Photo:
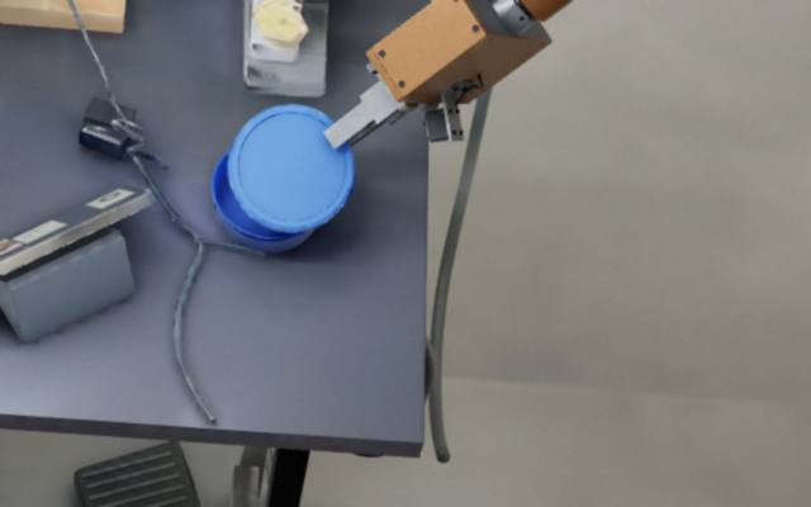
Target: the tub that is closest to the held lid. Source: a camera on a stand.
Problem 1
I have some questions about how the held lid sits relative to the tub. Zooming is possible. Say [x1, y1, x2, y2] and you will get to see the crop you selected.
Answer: [160, 0, 470, 310]
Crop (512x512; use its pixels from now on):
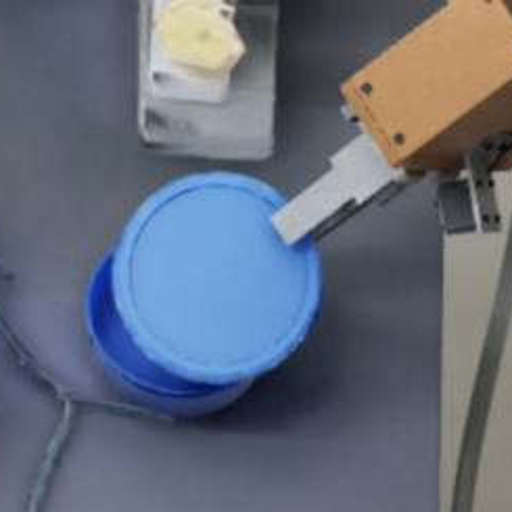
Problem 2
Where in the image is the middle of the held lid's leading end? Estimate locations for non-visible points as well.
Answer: (216, 280)
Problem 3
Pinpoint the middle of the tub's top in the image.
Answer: (182, 307)
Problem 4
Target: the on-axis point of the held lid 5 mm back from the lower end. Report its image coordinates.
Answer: (217, 276)
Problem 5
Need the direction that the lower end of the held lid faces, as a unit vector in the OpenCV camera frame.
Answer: [-0.12, 0.32, 0.94]
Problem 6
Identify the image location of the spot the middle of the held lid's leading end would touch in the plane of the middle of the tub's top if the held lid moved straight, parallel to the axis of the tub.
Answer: (212, 306)
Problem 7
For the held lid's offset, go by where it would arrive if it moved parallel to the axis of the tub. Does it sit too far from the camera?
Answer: Yes.
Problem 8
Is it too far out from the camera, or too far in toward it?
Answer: Too far out from the camera, 3.3 mm.
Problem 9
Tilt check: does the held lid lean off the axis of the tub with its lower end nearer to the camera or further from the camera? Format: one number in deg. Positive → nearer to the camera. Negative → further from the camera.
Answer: -10.9
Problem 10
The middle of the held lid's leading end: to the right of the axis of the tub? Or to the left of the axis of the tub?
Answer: Right
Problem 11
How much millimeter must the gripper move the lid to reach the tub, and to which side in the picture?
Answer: 13.6 mm to the left
